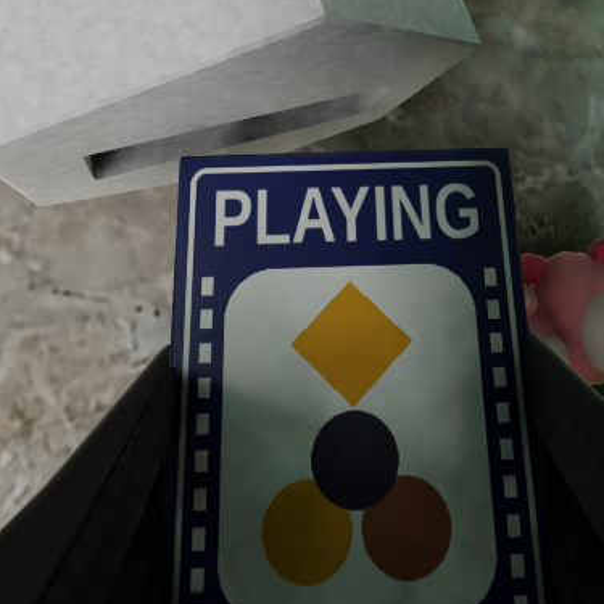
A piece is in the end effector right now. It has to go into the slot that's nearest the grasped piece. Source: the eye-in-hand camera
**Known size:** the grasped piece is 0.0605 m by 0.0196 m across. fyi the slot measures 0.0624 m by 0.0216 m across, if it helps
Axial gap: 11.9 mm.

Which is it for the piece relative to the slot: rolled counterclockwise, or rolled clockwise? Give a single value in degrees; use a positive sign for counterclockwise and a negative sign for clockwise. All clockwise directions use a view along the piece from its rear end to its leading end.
20.3
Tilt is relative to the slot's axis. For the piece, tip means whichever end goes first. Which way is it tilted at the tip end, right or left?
right
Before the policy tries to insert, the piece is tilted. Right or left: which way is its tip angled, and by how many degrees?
Right, 16.8 degrees
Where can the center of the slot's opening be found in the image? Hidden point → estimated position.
(252, 130)
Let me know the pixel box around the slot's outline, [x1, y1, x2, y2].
[82, 83, 400, 180]
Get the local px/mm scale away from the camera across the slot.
1.1
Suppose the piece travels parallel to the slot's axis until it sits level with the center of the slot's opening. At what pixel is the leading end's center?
(326, 102)
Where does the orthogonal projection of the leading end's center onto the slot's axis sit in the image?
(268, 184)
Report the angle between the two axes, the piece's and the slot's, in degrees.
16.8°
